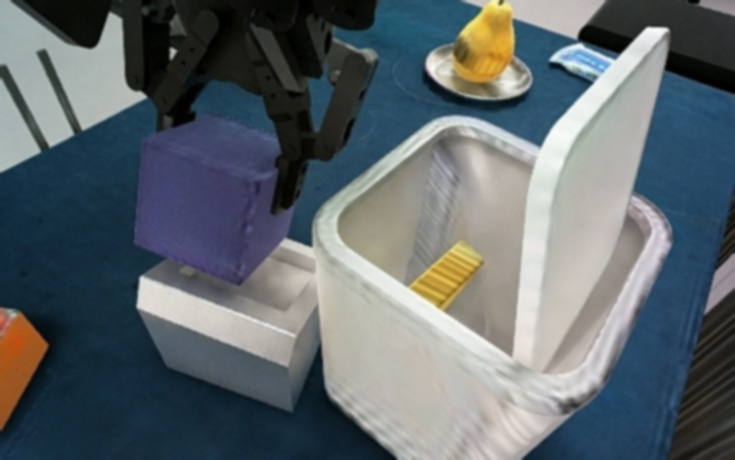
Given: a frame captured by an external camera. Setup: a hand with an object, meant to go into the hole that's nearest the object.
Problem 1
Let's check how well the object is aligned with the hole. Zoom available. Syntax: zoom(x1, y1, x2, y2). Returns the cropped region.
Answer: zoom(0, 30, 430, 460)
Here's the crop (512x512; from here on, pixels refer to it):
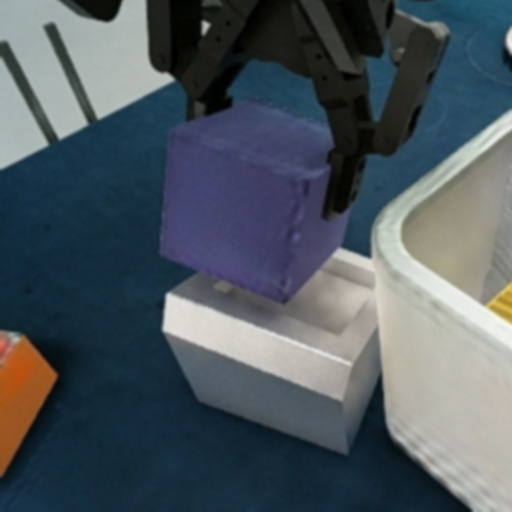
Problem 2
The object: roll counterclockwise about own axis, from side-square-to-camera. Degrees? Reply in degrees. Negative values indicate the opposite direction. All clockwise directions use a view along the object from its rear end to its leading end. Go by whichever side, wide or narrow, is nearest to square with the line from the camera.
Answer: -25
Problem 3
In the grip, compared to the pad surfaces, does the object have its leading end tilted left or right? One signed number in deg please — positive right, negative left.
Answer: 0
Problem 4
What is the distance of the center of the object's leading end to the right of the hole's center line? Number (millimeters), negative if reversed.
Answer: -28.3
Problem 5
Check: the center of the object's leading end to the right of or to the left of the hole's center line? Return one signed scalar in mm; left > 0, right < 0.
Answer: 28.3
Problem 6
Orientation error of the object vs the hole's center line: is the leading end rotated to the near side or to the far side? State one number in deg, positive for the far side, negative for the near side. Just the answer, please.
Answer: 4
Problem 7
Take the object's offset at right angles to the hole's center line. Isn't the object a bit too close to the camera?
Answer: No
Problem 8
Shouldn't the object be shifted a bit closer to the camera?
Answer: Yes
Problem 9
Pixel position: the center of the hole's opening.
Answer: (305,280)
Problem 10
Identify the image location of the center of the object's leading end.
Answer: (258,250)
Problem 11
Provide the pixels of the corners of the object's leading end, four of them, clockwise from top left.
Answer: (158,256), (237,205), (341,246), (283,308)
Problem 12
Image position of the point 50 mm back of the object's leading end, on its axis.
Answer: (271,169)
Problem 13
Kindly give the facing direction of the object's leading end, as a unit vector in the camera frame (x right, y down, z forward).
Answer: [-0.28, 0.84, 0.46]
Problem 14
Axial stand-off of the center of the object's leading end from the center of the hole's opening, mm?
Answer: 11.3 mm
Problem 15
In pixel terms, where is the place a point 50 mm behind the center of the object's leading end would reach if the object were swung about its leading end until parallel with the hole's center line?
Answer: (272,167)
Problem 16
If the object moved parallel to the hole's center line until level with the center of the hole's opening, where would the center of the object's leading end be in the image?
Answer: (255,268)
